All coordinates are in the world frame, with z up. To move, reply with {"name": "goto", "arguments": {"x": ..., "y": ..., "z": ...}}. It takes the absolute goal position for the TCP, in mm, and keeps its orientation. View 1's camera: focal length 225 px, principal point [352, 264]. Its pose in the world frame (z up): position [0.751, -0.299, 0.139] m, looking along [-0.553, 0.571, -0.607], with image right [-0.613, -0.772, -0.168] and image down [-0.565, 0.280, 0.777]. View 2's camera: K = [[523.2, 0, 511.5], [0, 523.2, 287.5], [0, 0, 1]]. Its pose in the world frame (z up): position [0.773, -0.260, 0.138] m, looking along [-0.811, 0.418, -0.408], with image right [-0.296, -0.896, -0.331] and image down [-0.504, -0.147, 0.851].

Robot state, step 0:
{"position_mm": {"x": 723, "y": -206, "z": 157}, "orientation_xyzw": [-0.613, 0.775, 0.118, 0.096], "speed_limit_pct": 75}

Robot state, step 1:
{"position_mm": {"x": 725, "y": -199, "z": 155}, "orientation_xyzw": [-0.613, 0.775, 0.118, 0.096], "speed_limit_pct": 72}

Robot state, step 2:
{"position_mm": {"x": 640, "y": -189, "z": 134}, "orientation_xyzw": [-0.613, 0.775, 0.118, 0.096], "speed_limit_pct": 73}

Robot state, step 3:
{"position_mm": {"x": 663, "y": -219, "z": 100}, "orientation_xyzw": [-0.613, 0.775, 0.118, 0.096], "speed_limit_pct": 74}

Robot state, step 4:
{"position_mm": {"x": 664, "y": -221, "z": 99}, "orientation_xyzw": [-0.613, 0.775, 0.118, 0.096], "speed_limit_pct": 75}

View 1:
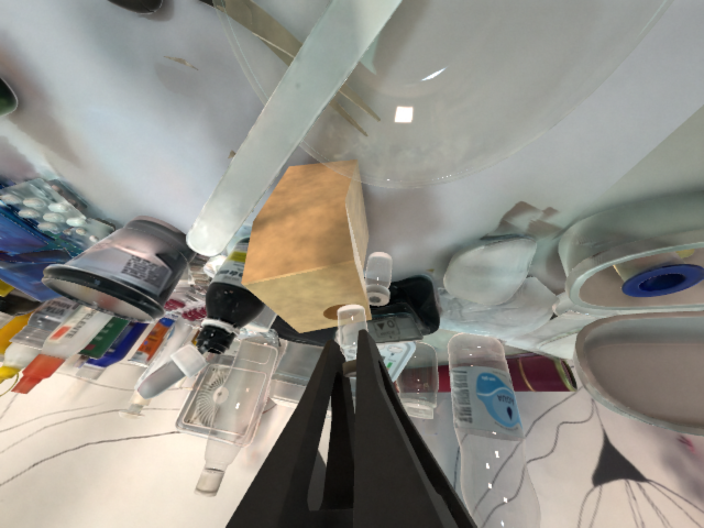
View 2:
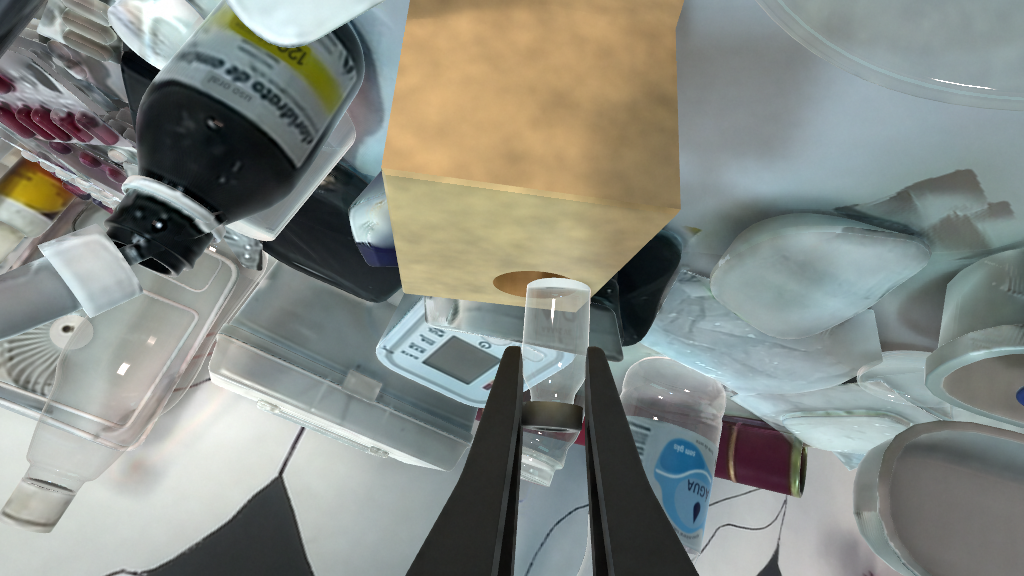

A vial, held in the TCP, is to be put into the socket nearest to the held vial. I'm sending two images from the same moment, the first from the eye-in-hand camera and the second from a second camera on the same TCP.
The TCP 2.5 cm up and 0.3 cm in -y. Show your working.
Now at {"x": 664, "y": -221, "z": 99}
Move by {"x": 0, "y": -3, "z": 25}
x: 664 + 0 = 664
y: -221 - 3 = -224
z: 99 + 25 = 124
Final answer: {"name": "goto", "arguments": {"x": 664, "y": -224, "z": 124}}

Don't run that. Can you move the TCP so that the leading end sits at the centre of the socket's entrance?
{"name": "goto", "arguments": {"x": 666, "y": -215, "z": 100}}

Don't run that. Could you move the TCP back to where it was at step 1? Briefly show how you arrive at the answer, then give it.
Now at {"x": 664, "y": -221, "z": 99}
Move by {"x": 61, "y": 22, "z": 56}
x: 664 + 61 = 725
y: -221 + 22 = -199
z: 99 + 56 = 155
Final answer: {"name": "goto", "arguments": {"x": 725, "y": -199, "z": 155}}
